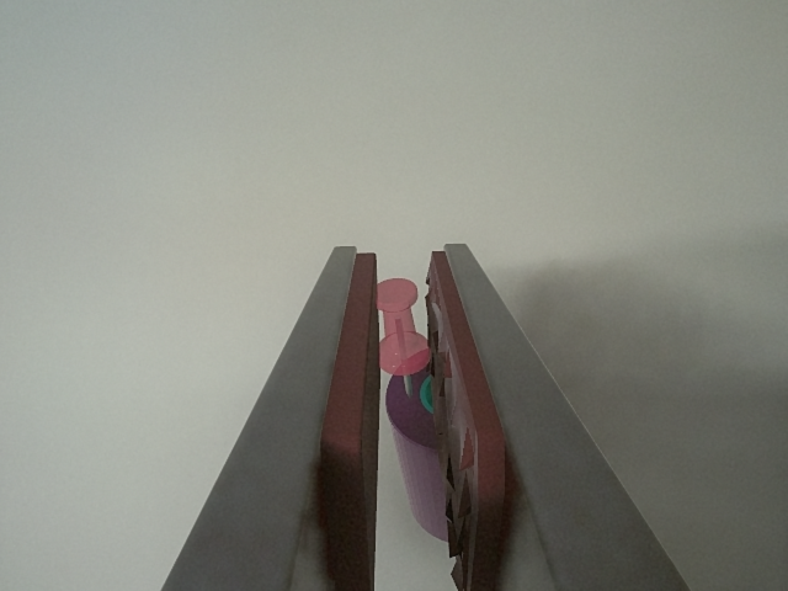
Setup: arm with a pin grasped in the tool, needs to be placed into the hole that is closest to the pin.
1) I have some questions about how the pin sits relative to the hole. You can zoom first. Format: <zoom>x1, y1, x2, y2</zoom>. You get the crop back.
<zoom>300, 240, 540, 480</zoom>
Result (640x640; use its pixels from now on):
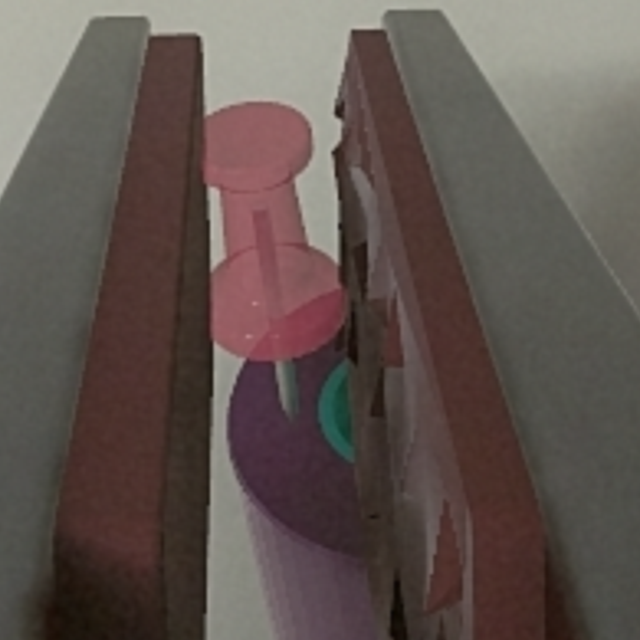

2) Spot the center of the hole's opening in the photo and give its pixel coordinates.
(402,405)

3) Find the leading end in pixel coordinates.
(294,429)

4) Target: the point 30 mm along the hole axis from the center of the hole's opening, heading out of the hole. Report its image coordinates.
(370,51)

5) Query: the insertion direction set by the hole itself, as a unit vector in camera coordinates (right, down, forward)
[0.13, 0.76, 0.64]

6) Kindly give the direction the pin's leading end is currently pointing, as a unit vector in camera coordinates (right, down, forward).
[0.12, 0.82, 0.57]

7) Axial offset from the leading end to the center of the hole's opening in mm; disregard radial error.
2.5 mm

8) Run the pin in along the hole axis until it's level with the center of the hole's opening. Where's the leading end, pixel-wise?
(298,453)

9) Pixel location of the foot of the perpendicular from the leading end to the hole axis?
(400,381)

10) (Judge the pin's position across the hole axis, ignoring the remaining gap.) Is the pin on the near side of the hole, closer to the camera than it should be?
Yes

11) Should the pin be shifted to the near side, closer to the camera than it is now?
No

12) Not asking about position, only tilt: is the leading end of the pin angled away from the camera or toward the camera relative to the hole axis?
toward

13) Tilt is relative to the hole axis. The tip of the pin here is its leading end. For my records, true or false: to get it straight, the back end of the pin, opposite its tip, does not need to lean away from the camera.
True
